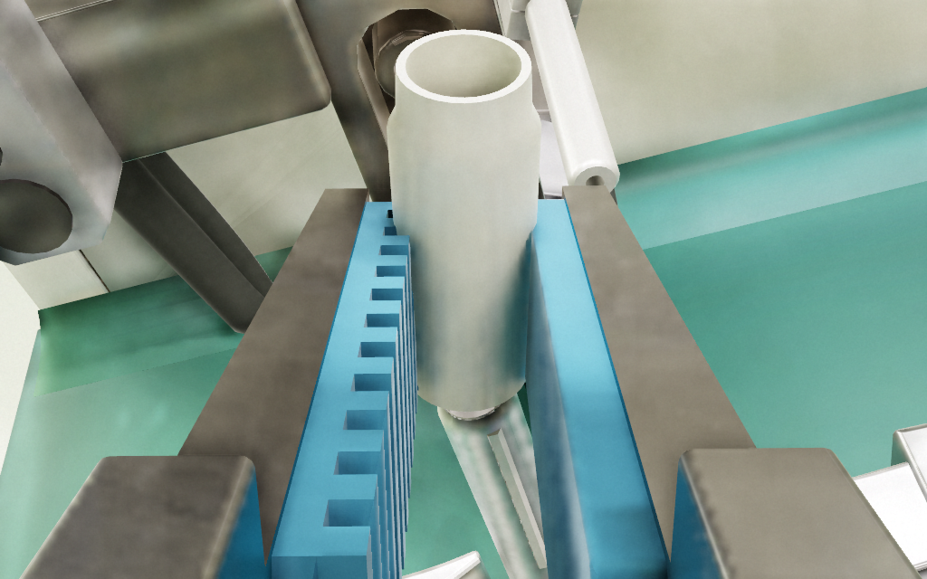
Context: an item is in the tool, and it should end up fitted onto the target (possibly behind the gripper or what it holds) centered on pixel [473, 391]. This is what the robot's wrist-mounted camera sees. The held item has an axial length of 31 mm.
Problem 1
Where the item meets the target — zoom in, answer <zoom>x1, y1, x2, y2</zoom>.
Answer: <zoom>110, 30, 570, 490</zoom>
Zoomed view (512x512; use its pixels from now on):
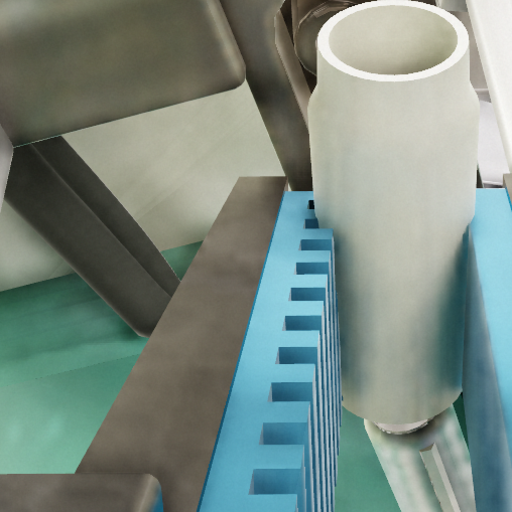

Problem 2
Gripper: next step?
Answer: Tilt the item's back end 13.4° left, pivoting on its bottom. Then push it straight on.

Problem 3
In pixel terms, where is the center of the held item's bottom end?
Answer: (396, 374)

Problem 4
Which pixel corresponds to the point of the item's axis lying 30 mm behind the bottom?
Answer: (392, 46)

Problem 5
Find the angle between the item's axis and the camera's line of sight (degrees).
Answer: 42.0°

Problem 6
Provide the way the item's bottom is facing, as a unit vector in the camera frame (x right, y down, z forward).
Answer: [0.01, 0.72, 0.69]

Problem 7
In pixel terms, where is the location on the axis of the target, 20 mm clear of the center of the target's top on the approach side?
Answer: (336, 227)

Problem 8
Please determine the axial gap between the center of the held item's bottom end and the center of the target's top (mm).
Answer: 4 mm

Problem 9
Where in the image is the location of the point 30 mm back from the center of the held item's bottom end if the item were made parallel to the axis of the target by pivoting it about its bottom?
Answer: (279, 68)

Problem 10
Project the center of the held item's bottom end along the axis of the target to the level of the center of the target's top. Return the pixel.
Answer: (407, 404)
